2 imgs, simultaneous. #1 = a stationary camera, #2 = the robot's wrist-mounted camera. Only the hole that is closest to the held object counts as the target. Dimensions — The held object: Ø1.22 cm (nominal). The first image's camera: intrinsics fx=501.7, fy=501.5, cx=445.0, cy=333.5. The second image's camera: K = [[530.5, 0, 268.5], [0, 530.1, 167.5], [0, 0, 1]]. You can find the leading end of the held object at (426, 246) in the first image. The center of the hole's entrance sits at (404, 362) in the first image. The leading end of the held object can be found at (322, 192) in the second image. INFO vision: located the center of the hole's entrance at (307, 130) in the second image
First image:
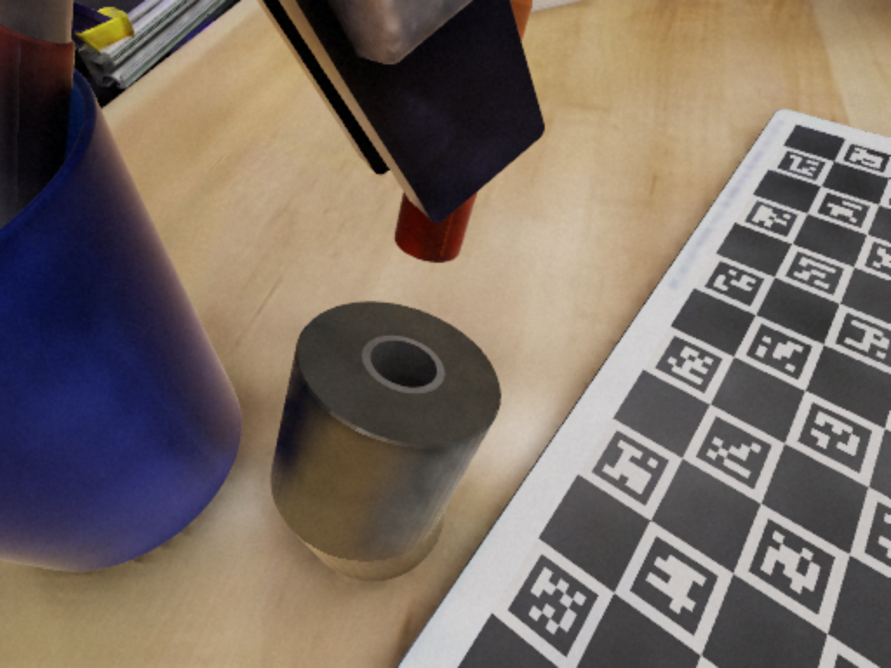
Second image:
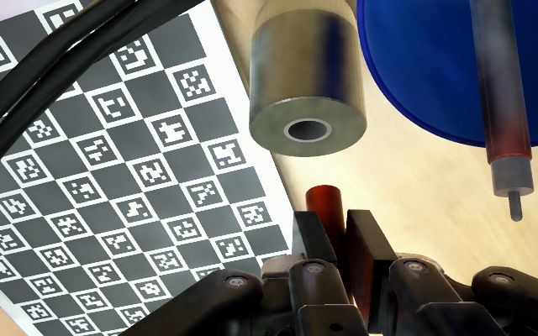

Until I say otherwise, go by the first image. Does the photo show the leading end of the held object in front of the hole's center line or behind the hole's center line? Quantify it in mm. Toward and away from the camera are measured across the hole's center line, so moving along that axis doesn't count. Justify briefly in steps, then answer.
The first image: leading end at (426, 246), hole at (404, 362)
The second image: leading end at (322, 192), hole at (307, 130)
Let g be the gap along the axis, d the offset away from the first image's camera, and s the offset to the right in the first image
s ≈ -3.4 mm
In the first image it looks 21.1 mm out along the axis: 0.78 g + 0.62 d + 0.01 s = 21.1
In the second image it looks 4.5 mm across the axis (right is positive): 0.66 d - 0.75 s = 4.5
Solving: g = 24.7 mm, d = 3.0 mm
So: Behind, 3.0 mm

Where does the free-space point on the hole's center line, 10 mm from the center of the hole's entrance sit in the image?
(418, 324)

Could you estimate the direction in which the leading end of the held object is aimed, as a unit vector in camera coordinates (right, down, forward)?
[-0.24, 0.78, 0.58]

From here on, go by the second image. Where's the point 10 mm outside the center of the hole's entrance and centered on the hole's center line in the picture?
(308, 155)

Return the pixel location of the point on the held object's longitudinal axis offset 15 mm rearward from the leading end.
(326, 232)

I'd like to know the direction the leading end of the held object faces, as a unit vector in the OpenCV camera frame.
[-0.03, -0.86, 0.50]

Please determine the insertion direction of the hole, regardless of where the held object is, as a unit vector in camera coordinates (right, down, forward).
[0.00, -0.90, 0.44]

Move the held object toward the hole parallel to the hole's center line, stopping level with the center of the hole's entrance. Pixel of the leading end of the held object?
(319, 130)

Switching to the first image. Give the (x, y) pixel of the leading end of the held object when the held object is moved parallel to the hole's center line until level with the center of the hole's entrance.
(391, 349)
